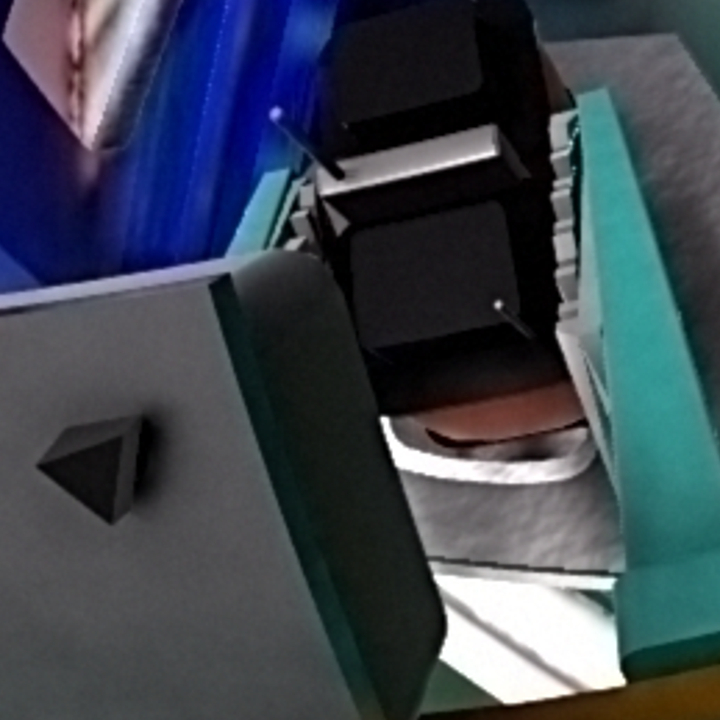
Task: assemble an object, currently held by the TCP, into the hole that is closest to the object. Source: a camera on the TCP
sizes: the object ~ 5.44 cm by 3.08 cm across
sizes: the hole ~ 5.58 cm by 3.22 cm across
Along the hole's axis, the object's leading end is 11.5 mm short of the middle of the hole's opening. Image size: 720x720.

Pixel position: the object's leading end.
[505, 260]

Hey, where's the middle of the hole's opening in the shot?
[503, 284]

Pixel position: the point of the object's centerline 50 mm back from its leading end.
[379, 117]

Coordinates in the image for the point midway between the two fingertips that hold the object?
[461, 216]

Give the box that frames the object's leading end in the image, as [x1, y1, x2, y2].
[390, 77, 642, 456]

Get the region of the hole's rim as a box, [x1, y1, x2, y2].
[389, 123, 613, 463]

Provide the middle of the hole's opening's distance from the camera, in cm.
17.1 cm

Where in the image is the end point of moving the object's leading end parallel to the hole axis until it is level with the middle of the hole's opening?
[529, 285]

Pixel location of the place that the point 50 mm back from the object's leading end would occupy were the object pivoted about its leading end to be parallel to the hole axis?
[357, 97]

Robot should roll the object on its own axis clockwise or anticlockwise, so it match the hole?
clockwise

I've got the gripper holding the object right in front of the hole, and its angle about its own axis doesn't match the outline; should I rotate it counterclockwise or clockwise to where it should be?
Rotate it 15° clockwise.

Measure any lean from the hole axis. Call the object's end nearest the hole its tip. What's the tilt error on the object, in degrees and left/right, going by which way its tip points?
3° left

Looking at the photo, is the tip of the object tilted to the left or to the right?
To the left.

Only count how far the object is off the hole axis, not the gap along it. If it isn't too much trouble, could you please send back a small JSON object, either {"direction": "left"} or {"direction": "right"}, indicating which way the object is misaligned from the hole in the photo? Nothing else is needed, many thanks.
{"direction": "right"}

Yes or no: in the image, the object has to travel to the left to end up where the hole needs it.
Yes

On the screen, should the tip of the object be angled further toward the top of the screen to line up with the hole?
No

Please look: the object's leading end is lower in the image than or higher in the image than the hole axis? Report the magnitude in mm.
Lower, 1 mm

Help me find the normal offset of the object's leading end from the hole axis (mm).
4 mm
